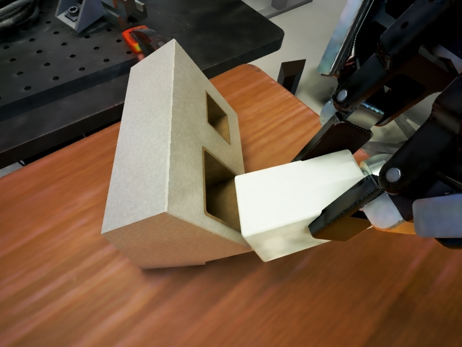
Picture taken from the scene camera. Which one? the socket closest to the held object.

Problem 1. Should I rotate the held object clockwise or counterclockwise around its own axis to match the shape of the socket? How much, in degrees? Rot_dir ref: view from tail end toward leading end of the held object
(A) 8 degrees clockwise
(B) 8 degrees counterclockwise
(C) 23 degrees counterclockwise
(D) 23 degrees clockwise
B
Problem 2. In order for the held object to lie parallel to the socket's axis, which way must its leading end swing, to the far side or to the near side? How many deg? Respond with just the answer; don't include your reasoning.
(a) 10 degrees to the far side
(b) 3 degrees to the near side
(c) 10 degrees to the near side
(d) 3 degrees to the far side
a
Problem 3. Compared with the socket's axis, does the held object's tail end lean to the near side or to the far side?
Far side
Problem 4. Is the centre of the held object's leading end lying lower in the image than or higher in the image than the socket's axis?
Lower
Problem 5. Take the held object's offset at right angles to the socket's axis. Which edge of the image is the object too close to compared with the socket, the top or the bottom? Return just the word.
bottom
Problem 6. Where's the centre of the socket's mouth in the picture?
(224, 191)
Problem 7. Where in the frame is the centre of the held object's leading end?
(248, 219)
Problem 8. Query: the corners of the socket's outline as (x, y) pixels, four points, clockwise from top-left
(204, 149), (236, 176), (242, 231), (206, 212)
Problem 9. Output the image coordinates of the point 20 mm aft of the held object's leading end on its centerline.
(285, 209)
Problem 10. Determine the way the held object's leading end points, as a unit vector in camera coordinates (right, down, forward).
[-0.92, 0.31, 0.23]
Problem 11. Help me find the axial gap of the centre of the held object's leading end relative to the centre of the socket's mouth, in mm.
9.3 mm
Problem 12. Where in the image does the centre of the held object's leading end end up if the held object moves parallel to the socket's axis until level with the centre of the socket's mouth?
(233, 224)
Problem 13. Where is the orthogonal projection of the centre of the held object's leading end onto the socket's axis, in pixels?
(238, 186)
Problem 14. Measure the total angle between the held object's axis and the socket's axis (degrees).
10 degrees
